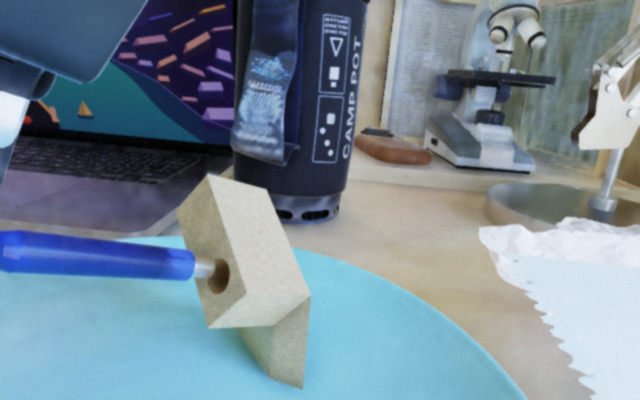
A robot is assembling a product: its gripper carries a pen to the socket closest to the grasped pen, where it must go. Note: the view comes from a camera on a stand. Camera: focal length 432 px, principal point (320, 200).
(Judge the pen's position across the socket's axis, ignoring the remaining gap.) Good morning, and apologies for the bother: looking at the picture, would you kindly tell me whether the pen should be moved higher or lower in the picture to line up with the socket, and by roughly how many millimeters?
Lower, by 3 mm

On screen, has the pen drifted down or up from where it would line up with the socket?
Up

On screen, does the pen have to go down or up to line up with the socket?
Down

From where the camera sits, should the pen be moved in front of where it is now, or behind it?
in front

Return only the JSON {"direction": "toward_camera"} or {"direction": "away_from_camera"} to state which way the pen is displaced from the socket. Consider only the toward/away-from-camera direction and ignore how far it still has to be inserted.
{"direction": "away_from_camera"}

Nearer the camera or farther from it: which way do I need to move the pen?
Nearer the camera.
